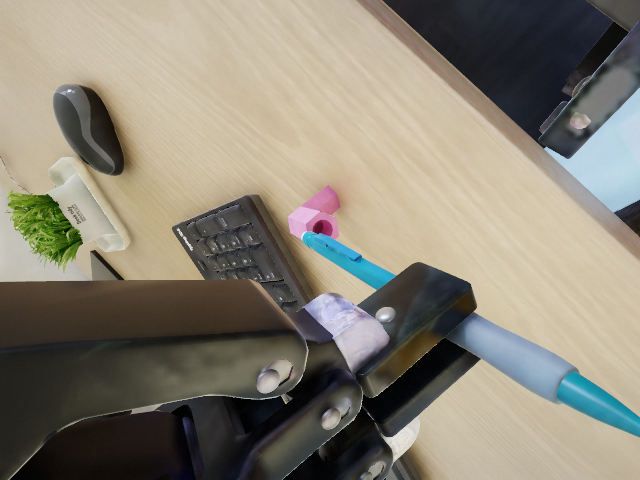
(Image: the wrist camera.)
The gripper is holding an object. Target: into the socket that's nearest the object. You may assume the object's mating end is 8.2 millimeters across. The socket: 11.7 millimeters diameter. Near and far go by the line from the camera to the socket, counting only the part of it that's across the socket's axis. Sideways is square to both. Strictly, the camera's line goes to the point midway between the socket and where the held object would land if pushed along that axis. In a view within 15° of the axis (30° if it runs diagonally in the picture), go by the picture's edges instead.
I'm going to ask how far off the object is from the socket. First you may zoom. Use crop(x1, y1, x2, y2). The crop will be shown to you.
crop(260, 210, 360, 310)
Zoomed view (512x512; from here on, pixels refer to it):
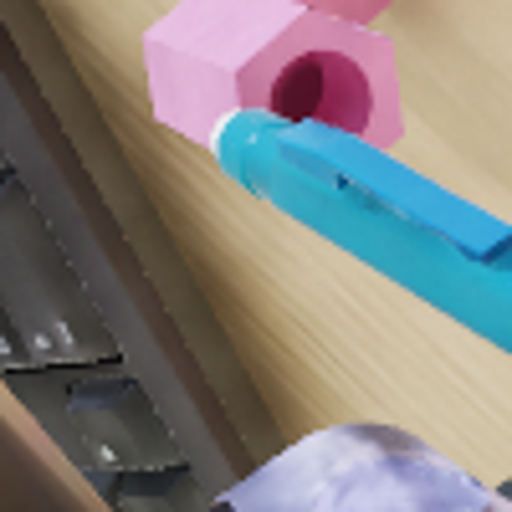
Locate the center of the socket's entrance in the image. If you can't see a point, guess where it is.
(321, 103)
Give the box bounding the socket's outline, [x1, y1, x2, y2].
[269, 49, 372, 157]
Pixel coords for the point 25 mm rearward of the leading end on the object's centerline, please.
(344, 199)
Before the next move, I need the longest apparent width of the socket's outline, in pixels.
109
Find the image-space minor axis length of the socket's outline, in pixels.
101
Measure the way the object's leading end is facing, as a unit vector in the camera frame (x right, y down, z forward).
[-0.43, -0.23, 0.87]
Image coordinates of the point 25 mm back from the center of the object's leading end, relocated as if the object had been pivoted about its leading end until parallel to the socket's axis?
(318, 179)
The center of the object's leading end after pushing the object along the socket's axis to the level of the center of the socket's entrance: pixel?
(233, 136)
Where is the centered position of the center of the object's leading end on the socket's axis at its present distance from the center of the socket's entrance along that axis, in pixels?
(325, 105)
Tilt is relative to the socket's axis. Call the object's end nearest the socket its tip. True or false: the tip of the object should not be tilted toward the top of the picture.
True
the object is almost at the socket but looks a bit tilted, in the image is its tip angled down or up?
its tip is angled up.
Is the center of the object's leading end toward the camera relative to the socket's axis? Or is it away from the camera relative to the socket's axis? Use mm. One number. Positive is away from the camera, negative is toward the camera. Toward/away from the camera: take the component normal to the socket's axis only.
-8
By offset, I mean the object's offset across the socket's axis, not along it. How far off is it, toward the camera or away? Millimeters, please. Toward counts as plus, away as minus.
+8 mm
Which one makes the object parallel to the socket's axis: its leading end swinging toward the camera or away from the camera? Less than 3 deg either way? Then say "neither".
Away
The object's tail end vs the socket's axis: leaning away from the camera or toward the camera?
Away
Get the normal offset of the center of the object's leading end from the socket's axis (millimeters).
10
